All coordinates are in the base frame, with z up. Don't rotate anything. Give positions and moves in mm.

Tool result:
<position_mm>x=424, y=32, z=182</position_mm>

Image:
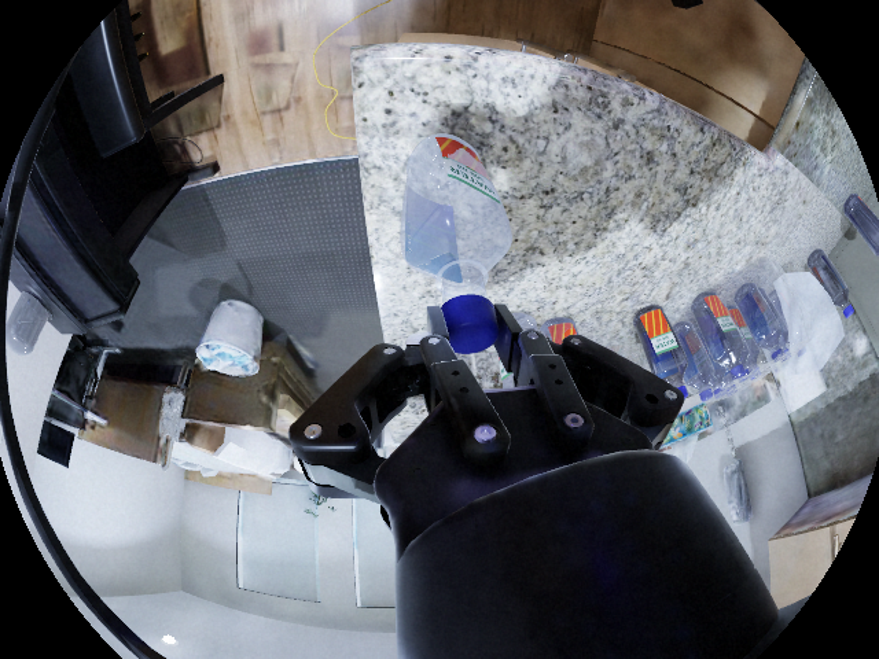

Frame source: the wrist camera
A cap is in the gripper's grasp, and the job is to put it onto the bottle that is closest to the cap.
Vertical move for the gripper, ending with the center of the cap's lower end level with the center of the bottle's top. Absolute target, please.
x=424, y=32, z=174
